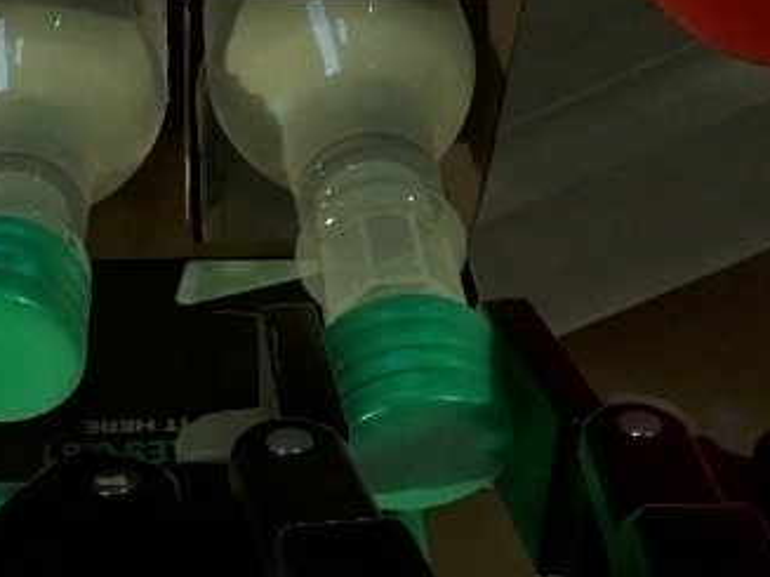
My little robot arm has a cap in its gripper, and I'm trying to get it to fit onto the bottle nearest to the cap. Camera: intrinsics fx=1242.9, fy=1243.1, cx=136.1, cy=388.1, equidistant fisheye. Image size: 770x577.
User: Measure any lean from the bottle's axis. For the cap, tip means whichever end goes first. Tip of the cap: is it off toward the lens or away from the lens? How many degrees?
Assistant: Toward the lens, 7°
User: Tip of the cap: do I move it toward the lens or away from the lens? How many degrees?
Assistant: Away from the lens, 7°
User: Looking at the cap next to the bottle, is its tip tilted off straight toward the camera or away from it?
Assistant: Its tip is tilted off toward the camera.
